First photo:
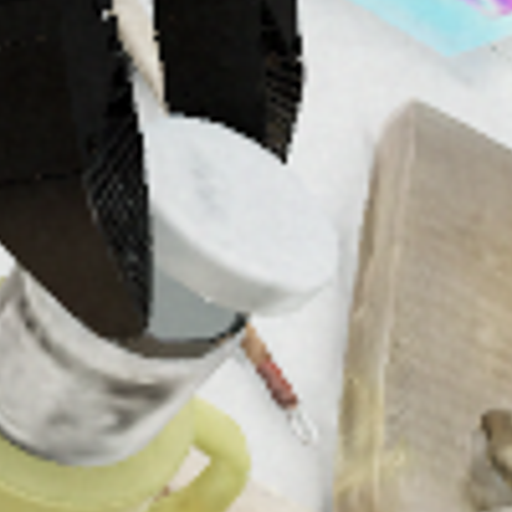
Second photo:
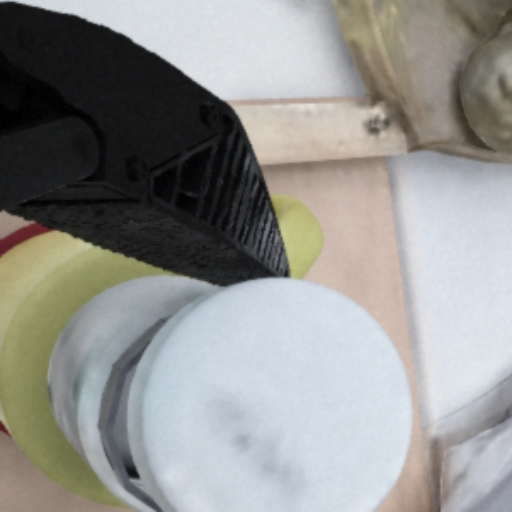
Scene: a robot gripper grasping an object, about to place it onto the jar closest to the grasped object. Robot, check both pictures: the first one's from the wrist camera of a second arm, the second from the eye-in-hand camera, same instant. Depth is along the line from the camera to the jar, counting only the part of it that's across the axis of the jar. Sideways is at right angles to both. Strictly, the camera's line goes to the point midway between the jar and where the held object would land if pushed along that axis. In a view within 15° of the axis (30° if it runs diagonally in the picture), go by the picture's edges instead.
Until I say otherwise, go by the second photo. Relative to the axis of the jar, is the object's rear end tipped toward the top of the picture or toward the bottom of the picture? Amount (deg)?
Up, 11°

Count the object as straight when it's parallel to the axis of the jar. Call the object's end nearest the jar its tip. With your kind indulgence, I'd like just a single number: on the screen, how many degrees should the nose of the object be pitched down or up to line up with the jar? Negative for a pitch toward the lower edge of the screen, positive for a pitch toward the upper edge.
+11°

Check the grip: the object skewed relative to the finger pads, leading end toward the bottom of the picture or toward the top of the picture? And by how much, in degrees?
0°

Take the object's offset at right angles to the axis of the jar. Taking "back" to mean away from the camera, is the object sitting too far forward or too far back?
too far back
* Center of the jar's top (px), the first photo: [162, 260]
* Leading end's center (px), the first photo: [212, 227]
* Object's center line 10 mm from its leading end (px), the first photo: [239, 200]
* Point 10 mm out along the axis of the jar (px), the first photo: [182, 236]
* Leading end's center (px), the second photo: [274, 416]
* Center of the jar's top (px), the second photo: [233, 420]
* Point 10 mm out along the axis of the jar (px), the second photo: [248, 430]
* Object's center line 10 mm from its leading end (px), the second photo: [293, 416]
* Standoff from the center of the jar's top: 0.0143 m
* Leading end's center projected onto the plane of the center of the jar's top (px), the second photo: [250, 403]
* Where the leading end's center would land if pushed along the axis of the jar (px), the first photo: [182, 261]

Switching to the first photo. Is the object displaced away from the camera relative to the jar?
Yes

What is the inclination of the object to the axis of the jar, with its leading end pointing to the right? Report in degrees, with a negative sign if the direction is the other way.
-2
